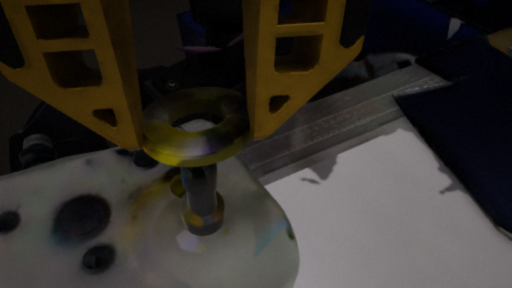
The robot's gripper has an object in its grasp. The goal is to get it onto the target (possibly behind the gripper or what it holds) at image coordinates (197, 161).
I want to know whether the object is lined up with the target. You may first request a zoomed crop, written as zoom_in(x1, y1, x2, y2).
zoom_in(100, 50, 300, 250)
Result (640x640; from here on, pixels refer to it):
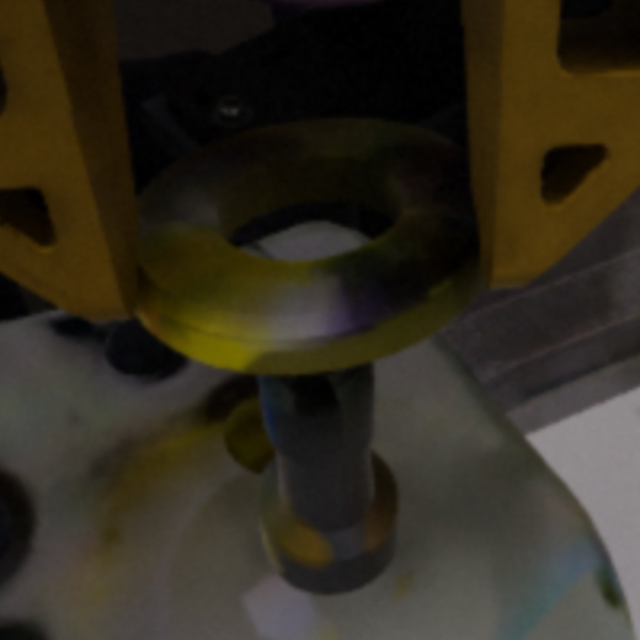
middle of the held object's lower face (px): (319, 254)
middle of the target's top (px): (313, 357)
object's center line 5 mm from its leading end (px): (315, 210)
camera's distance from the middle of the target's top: 14.8 cm
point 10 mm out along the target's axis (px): (306, 287)
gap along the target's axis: 8.7 mm
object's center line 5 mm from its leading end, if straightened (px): (316, 217)
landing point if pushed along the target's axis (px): (324, 315)
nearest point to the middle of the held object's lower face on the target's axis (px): (307, 297)

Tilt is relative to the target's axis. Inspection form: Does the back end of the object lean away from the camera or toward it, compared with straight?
The back end leans 11° away from the camera.

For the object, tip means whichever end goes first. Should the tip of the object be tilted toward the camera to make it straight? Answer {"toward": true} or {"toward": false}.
{"toward": false}

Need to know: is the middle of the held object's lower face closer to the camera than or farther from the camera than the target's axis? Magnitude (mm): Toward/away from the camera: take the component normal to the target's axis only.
5.3 mm farther

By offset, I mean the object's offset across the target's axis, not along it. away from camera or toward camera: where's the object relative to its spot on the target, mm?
away from camera, 5.3 mm
